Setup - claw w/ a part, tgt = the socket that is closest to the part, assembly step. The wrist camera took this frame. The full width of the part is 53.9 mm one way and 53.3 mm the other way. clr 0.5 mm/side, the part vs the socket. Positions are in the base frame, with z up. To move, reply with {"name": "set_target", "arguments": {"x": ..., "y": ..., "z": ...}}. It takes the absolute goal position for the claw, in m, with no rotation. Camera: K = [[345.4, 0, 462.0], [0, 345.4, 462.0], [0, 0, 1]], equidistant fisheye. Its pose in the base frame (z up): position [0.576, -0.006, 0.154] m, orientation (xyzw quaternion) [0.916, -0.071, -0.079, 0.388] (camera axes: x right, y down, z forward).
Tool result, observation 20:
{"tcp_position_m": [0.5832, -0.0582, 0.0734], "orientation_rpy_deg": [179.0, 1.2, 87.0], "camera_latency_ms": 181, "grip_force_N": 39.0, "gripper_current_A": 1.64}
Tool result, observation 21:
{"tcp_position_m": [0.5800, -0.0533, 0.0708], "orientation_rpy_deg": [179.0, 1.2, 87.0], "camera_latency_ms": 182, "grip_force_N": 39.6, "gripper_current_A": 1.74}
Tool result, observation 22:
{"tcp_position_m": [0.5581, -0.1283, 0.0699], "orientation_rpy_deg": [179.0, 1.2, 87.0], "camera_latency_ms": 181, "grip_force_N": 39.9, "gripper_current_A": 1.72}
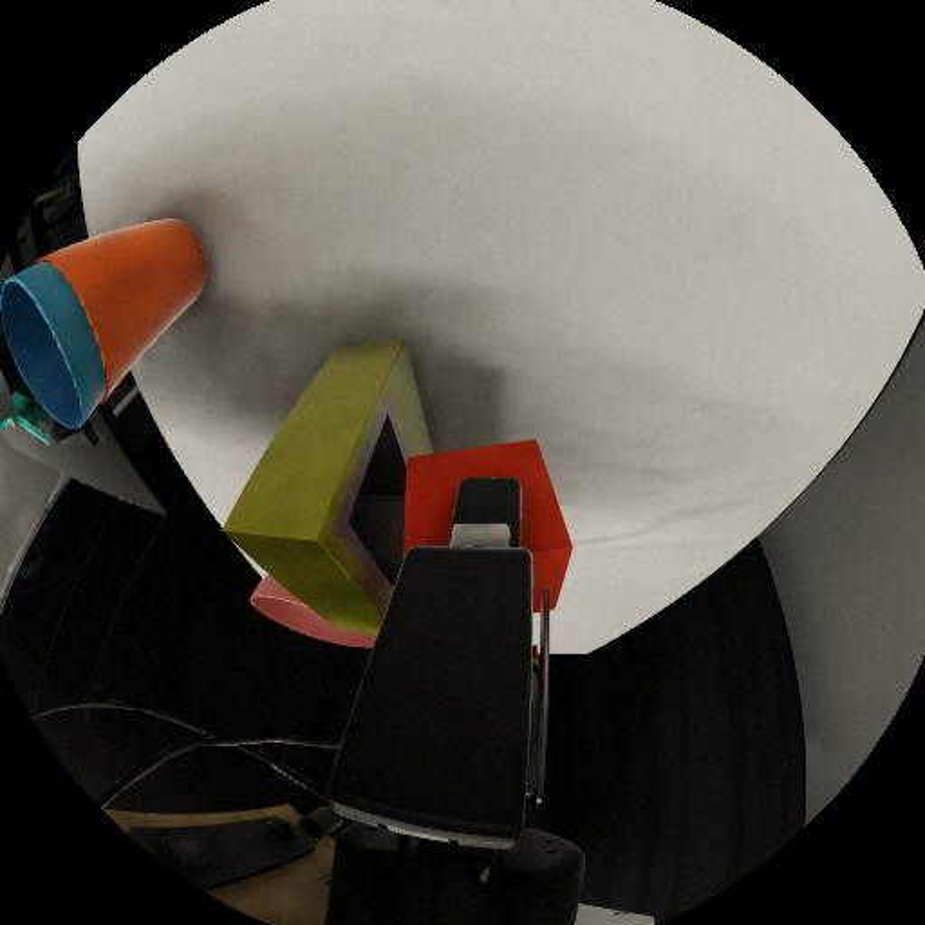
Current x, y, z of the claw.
[0.5581, -0.1283, 0.0699]

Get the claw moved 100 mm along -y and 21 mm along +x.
{"name": "set_target", "arguments": {"x": 0.5791, "y": -0.2283, "z": 0.0699}}
